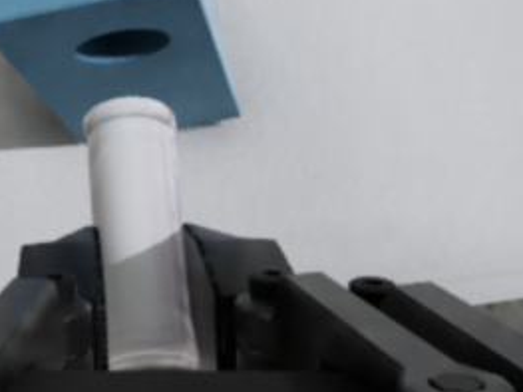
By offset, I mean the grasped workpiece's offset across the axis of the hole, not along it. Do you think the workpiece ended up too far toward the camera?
No
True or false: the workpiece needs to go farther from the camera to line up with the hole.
False
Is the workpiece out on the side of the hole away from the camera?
Yes
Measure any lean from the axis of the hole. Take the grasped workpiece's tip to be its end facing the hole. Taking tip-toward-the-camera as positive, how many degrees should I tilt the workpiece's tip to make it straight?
13 degrees
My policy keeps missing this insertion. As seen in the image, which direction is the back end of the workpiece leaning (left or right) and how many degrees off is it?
Left, 4 degrees
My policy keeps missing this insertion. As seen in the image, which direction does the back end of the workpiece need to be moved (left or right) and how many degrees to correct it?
Right, 4 degrees
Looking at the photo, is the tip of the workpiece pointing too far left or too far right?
It's pointing too far right.
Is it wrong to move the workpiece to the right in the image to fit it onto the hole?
No
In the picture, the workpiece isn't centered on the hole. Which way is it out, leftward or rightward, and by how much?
Leftward, 1 mm
